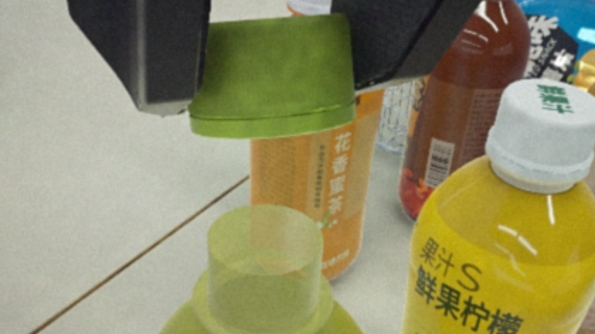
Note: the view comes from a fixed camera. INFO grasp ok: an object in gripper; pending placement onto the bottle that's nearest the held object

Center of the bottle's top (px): [265, 237]
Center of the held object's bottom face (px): [274, 124]
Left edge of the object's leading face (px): [191, 131]
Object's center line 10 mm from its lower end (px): [268, 67]
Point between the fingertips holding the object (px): [251, 95]
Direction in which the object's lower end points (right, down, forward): [0.07, 0.95, 0.29]
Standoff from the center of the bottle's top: 29.1 mm
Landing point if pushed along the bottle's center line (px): [270, 251]

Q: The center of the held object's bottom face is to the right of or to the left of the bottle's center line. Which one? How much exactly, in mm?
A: 1.0 mm right

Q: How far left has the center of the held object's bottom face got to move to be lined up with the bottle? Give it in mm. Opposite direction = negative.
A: 1.0

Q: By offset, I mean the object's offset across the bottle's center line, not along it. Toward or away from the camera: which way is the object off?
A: Toward the camera

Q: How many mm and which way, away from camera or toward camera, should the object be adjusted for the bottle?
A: 4.5 mm away from the camera.

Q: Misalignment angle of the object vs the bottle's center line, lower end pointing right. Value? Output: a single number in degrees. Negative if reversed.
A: 7

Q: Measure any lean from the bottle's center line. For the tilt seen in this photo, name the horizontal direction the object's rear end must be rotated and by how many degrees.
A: Right, 7°

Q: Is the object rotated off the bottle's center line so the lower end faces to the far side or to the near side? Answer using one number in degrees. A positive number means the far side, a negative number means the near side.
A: -20
